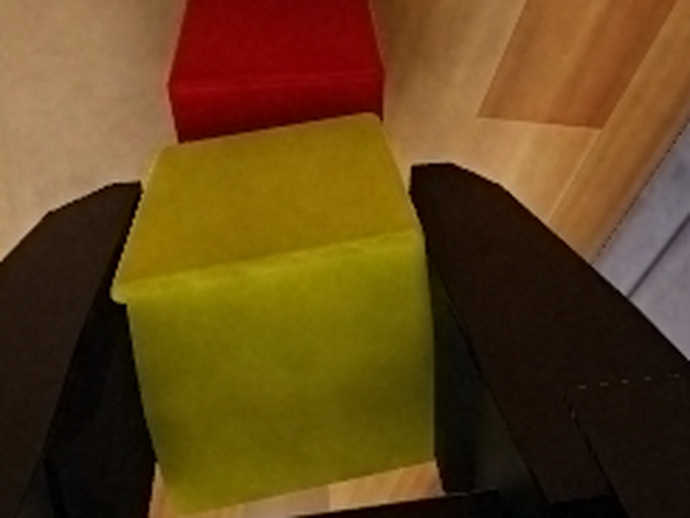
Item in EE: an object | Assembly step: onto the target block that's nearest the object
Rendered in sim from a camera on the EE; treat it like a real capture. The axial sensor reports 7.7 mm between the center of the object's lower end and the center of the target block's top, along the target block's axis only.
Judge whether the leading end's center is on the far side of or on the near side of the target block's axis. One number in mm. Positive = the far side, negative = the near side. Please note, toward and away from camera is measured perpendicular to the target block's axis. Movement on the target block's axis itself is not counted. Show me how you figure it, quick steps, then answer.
Leading end at (284, 218), target block at (283, 156)
Gap along the axis ≈ 7.7 mm
Pushed straight on, it lands at (283, 177)
Its miss has a component of 20.6 px to the far side
Scale that way ≈ 4.64 px/mm
Offset = 20.6 / 4.64 = 4.4 mm
Final answer: 4.4

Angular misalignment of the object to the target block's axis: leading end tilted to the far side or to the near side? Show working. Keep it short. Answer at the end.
If it were straight, the object would be seen about 52° from end-on
It's seen about 33° from end-on
Its rear end leans 52 - 33 = 19° to the near side, so its leading end points to the far side
Final answer: Far side

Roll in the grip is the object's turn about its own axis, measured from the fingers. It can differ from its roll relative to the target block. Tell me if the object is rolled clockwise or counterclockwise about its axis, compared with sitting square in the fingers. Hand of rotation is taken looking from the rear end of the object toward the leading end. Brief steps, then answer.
Across its leading end, its midline runs from (177, 238) to (388, 200)
Square in the fingers, that would run from (176, 228) to (388, 209)
So it's rolled about 6° counterclockwise
Final answer: Counterclockwise

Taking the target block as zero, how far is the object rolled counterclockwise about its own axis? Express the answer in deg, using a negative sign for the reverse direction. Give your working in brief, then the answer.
Across its leading end, its midline runs from (177, 238) to (388, 200)
Matched to the target block, that would run from (176, 229) to (388, 208)
So it's rolled about 5° counterclockwise
Final answer: 5

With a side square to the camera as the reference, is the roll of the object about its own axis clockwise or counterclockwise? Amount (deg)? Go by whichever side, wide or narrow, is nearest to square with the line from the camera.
6° counterclockwise
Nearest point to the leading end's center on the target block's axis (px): (284, 198)
